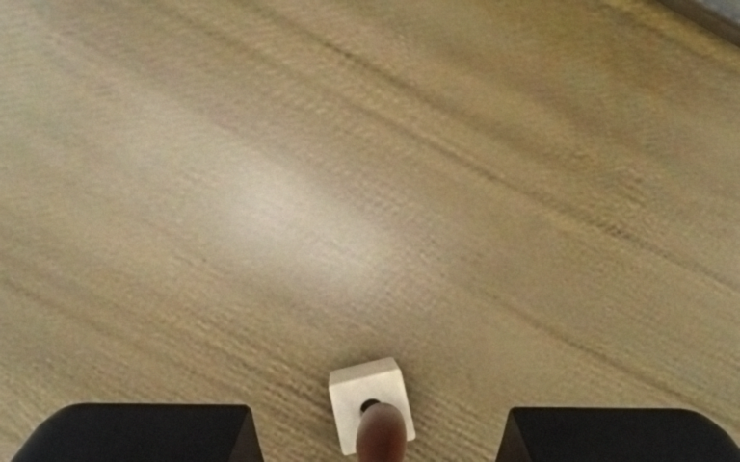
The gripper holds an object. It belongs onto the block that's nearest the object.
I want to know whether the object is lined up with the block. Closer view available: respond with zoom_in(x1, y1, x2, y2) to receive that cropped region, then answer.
zoom_in(270, 262, 470, 462)
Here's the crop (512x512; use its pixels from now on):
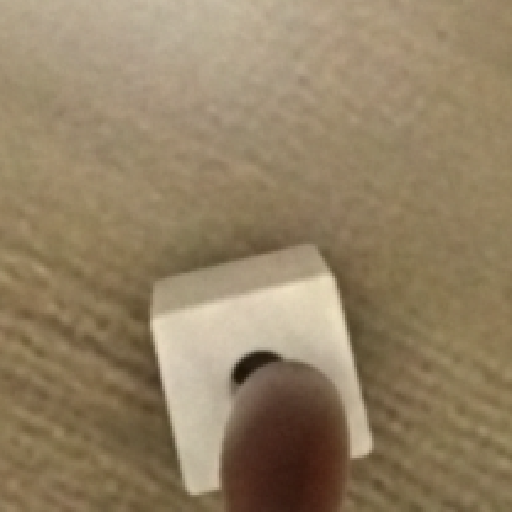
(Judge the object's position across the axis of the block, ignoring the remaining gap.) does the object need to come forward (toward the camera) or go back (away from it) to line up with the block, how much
forward, 4.4 mm
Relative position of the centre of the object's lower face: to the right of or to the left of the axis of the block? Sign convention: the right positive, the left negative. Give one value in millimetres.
2.8
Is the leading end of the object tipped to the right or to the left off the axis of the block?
Right
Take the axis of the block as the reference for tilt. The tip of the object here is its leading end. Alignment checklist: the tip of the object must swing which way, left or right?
left
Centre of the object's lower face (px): (288, 414)
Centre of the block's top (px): (262, 386)
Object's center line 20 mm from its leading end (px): (288, 466)
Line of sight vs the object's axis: 19.8°
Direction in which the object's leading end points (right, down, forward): [0.03, 0.01, 1.00]
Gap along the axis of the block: 3.0 mm
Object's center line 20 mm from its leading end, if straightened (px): (301, 458)
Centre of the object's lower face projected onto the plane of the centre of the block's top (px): (286, 408)
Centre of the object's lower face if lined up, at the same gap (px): (263, 391)
